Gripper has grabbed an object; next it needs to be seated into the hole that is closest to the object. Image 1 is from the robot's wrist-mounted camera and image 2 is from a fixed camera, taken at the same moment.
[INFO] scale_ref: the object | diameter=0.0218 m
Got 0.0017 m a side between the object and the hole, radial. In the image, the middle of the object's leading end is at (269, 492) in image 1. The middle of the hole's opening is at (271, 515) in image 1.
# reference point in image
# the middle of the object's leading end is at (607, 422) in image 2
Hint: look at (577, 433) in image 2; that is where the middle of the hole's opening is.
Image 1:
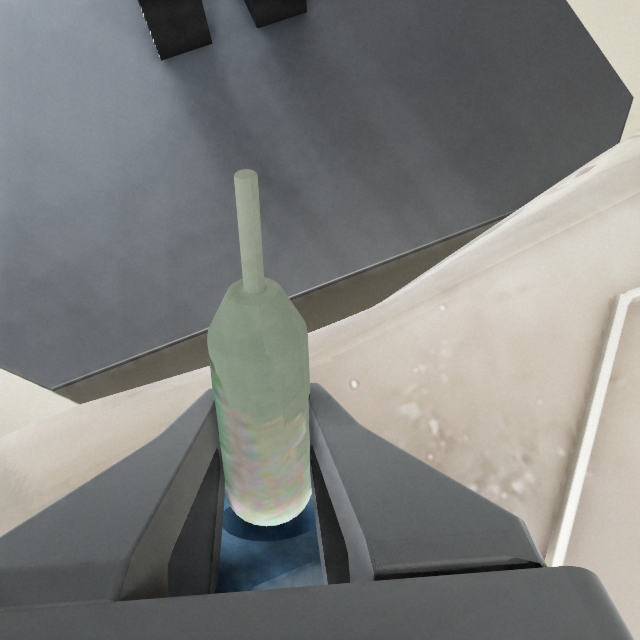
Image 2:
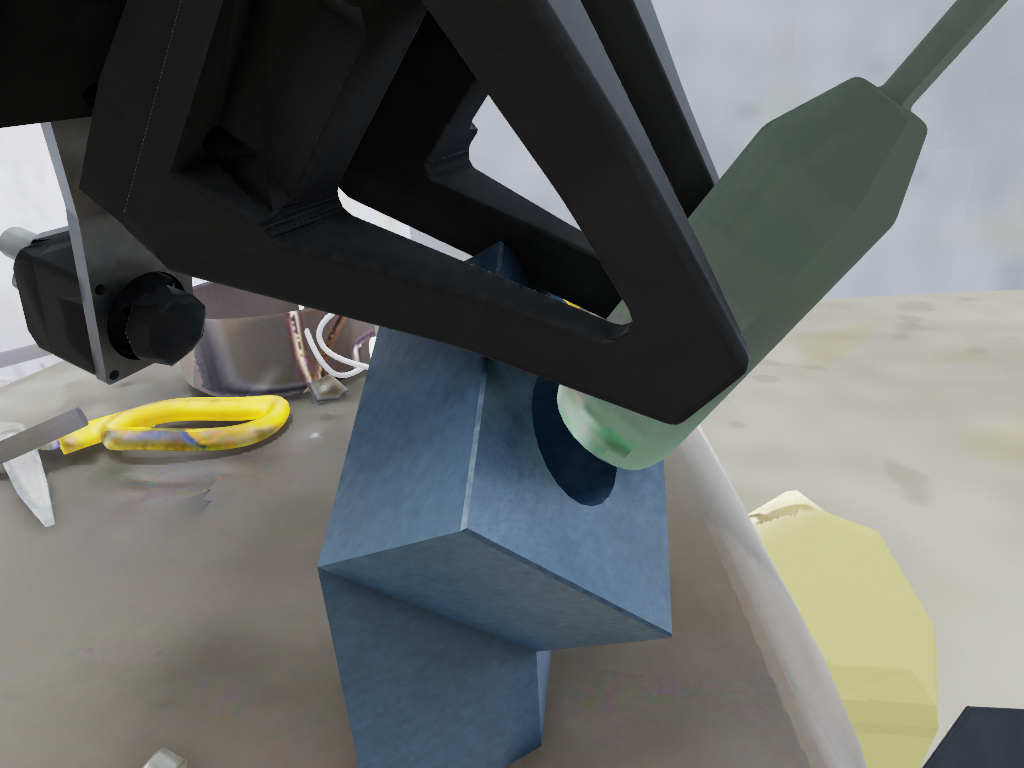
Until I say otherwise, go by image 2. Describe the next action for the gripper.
Swing the object's back end 25° toward the bottom of the picture and 10° further from the camera, pivoting on its leading end. Then slide it straight in.
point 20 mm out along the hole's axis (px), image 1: (268, 438)
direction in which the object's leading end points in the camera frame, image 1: [0.00, 0.81, 0.58]
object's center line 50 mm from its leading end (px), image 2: (830, 170)
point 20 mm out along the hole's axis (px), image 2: (682, 399)
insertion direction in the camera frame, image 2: [-0.77, 0.31, 0.56]
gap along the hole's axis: 6.1 mm
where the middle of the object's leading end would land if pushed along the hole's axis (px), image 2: (577, 431)
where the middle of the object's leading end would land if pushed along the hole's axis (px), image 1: (270, 515)
